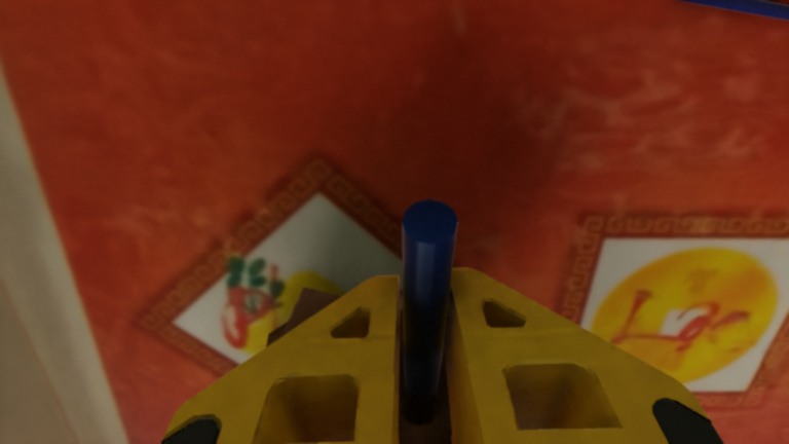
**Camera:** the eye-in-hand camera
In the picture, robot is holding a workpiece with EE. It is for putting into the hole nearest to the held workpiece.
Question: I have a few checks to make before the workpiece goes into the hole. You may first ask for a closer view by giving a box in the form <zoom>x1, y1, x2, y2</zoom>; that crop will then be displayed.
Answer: <zoom>310, 254, 500, 444</zoom>
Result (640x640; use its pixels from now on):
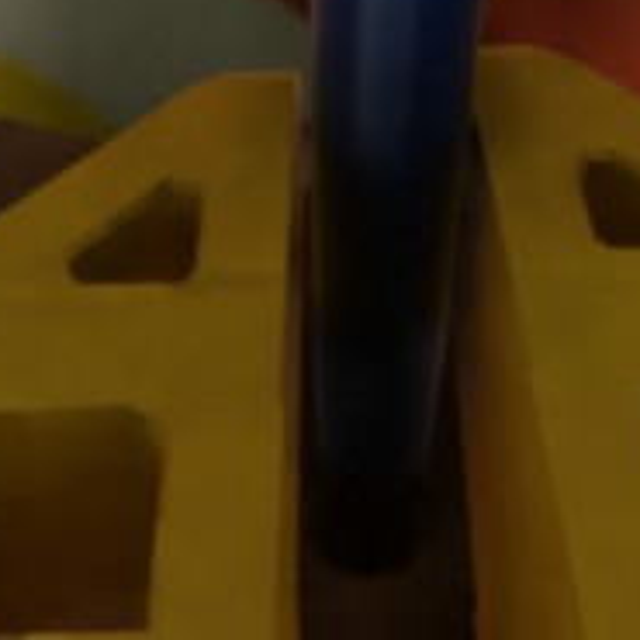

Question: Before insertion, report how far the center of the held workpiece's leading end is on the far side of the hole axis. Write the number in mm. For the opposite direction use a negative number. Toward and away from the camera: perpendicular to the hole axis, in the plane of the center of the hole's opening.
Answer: +3.6

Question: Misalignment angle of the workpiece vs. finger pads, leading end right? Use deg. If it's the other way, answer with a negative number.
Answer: 0

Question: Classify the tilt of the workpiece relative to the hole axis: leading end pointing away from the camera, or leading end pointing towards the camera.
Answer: away

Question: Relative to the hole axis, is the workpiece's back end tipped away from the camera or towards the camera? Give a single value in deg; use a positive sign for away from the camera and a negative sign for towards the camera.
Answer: -7

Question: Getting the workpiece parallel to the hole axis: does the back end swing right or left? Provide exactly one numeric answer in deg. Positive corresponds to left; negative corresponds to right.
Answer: -3

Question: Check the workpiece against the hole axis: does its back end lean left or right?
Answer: left
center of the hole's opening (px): (368, 514)
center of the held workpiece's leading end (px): (374, 439)
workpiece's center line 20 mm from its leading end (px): (382, 292)
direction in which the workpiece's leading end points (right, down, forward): [0.02, 0.59, 0.80]
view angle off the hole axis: 26°
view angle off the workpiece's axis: 21°
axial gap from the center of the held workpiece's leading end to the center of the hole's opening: 2.2 mm
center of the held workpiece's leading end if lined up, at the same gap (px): (371, 496)
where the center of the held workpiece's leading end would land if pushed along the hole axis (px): (371, 457)
